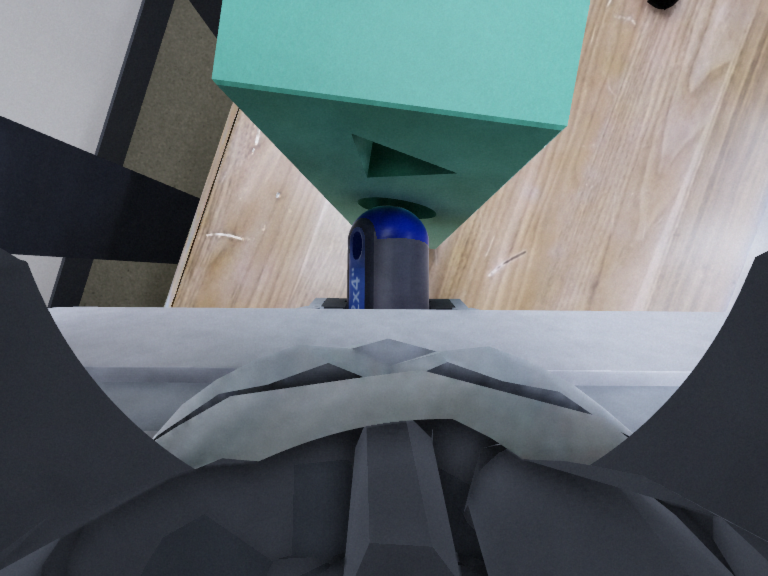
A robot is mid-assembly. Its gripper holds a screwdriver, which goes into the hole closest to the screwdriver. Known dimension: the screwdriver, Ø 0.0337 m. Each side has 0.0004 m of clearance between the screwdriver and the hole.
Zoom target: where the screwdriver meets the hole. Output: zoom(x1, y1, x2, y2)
zoom(310, 160, 470, 320)
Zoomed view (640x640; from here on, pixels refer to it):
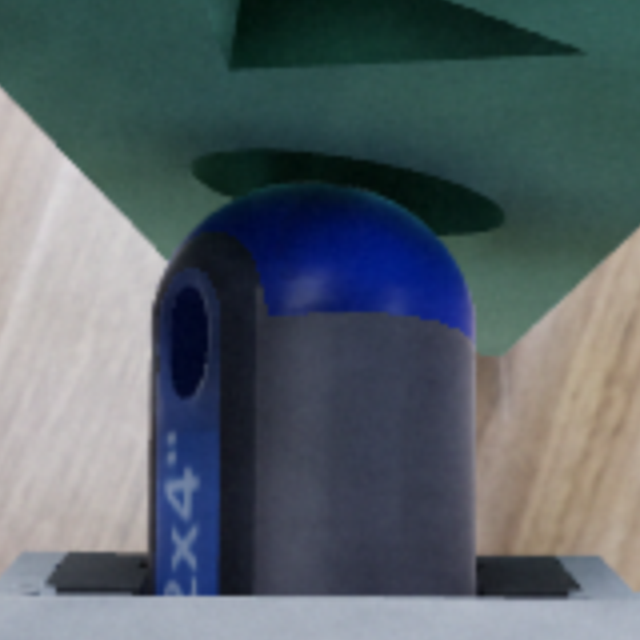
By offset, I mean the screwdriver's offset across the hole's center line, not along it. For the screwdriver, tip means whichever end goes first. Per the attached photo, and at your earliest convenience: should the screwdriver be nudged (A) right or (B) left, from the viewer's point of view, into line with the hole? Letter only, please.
A
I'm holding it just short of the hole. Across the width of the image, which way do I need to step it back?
To the right.
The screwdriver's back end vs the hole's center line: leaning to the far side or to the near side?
near side
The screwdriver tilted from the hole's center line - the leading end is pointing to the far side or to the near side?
far side
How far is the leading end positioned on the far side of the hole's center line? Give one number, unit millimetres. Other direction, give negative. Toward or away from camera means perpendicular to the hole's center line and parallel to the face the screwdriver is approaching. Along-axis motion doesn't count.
-4.0
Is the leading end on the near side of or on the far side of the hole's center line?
near side
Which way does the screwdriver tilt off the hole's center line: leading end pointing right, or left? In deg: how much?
8.8° left
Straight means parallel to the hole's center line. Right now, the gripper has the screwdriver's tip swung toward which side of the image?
Left
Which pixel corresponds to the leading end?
(313, 198)
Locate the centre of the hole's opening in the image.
(347, 196)
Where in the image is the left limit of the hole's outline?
(189, 170)
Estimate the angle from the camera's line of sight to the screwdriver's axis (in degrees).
70.7
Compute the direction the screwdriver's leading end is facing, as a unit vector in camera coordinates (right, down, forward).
[0.01, -1.00, 0.09]
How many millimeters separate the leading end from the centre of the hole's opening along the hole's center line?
1.6 mm
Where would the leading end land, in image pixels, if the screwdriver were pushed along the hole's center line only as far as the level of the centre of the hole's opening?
(316, 183)
